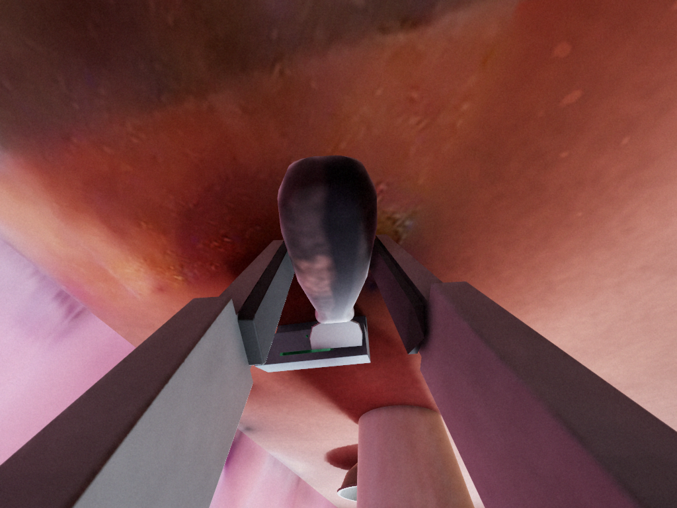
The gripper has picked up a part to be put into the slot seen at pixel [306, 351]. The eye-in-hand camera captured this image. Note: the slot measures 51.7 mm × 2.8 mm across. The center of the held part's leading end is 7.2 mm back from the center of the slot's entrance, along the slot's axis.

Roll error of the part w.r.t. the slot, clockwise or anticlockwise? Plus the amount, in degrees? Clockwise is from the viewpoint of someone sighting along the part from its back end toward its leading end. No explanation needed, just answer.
Anticlockwise, 2°
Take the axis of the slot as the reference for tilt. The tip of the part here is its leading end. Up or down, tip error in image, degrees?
Up 4°
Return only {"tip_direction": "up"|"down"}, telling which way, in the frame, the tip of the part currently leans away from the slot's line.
{"tip_direction": "up"}
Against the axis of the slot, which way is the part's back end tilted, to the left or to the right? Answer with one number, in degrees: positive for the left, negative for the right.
-12
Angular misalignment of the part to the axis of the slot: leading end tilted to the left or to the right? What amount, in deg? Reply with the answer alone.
Left, 12°
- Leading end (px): (336, 347)
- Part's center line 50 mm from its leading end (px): (335, 332)
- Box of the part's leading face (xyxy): [311, 344, 362, 349]
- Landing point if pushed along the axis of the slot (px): (338, 349)
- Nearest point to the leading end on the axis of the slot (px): (303, 349)
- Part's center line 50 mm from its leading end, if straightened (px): (323, 328)
